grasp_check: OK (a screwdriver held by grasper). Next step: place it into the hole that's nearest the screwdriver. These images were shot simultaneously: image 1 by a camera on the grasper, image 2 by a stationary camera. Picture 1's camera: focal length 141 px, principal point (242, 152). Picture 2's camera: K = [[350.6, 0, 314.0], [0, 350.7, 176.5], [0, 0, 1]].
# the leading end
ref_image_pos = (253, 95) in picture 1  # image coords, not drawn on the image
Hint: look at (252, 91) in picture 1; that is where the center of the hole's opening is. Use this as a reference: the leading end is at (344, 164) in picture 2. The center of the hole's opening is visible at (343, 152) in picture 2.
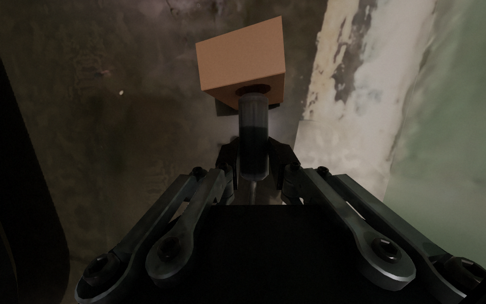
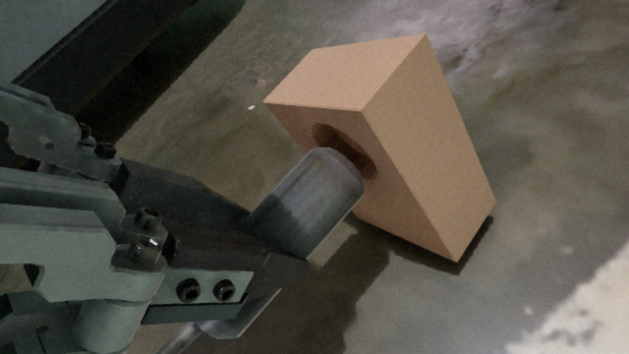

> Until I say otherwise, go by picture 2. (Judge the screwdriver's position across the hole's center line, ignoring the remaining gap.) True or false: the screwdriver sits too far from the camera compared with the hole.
True
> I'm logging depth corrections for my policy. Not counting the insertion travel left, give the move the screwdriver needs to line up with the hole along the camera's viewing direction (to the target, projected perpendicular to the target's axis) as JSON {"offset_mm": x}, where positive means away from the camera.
{"offset_mm": -3.6}
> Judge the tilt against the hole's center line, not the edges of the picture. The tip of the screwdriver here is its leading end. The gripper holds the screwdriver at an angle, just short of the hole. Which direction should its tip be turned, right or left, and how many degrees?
Left, 4 degrees
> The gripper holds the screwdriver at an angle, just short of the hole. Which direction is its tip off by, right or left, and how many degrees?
Right, 4 degrees
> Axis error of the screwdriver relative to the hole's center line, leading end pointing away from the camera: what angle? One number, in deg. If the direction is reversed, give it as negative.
-5
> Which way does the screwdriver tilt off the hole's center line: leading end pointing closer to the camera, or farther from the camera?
closer
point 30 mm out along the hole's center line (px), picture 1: (256, 125)
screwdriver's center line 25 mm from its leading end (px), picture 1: (253, 123)
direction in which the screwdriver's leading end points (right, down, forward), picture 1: [0.00, -0.99, -0.11]
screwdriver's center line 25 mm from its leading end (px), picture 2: (301, 210)
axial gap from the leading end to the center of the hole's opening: 2.2 mm
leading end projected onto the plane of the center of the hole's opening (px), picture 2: (348, 160)
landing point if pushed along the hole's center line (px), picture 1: (253, 93)
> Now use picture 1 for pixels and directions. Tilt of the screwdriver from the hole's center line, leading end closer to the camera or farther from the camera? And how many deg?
1° closer
